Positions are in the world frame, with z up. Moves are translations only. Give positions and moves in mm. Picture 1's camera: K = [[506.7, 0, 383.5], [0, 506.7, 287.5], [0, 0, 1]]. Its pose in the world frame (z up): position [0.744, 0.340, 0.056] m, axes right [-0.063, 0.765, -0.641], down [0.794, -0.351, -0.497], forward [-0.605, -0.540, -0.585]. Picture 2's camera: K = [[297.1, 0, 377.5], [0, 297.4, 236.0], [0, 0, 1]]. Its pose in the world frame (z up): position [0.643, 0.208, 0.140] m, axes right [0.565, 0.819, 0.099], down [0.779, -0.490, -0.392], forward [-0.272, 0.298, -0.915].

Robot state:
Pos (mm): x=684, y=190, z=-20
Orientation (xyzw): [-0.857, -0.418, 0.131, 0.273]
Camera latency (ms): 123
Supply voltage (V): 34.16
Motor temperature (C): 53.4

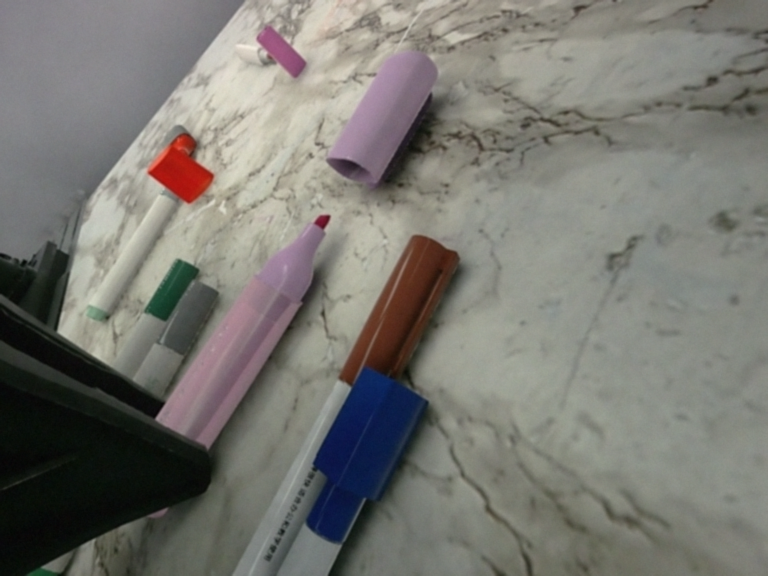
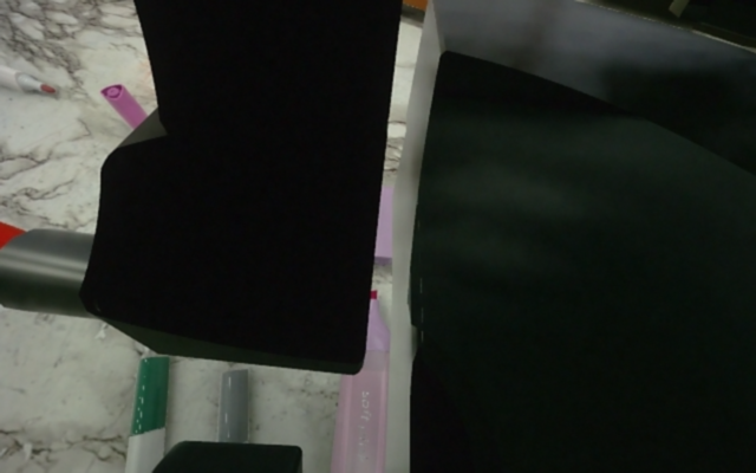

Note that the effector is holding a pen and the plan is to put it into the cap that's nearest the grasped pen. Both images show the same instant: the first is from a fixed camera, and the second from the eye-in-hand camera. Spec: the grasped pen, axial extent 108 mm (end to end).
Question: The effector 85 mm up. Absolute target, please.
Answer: x=684, y=190, z=65
